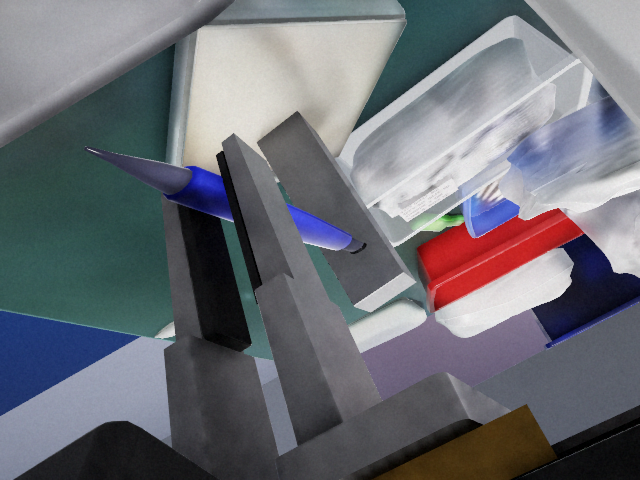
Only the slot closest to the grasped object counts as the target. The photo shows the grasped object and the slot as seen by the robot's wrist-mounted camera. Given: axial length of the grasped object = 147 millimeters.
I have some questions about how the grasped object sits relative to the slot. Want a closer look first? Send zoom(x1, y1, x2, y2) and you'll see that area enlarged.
zoom(300, 200, 400, 300)
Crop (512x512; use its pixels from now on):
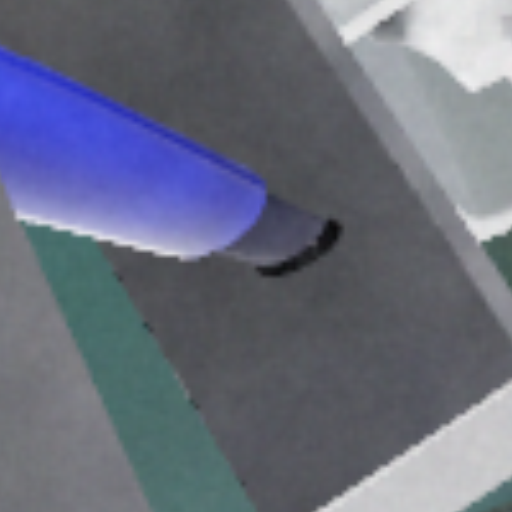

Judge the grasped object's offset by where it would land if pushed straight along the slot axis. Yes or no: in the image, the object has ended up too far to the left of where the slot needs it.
No

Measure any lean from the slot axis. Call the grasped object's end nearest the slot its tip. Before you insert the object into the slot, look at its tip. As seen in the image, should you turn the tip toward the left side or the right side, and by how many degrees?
The left side, 2 degrees

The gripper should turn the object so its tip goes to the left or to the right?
So the tip goes to the left.

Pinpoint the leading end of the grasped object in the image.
(298,244)

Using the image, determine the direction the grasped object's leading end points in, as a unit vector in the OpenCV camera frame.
[0.39, 0.13, 0.91]

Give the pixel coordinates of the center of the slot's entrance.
(298,248)

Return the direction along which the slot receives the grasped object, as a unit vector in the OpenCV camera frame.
[0.36, 0.22, 0.91]

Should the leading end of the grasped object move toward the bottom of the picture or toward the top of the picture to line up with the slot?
up

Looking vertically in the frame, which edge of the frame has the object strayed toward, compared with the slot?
The bottom edge

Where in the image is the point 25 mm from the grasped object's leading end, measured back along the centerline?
(192,205)

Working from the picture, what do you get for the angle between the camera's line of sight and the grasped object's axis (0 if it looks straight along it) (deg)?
20

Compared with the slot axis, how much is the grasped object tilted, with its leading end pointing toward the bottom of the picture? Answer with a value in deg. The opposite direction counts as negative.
-5

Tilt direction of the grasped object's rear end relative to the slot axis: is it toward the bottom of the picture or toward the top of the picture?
down

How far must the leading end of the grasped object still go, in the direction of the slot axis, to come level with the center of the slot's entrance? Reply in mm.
10.2 mm

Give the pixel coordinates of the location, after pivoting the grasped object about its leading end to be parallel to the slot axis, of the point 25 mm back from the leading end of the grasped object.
(202,177)
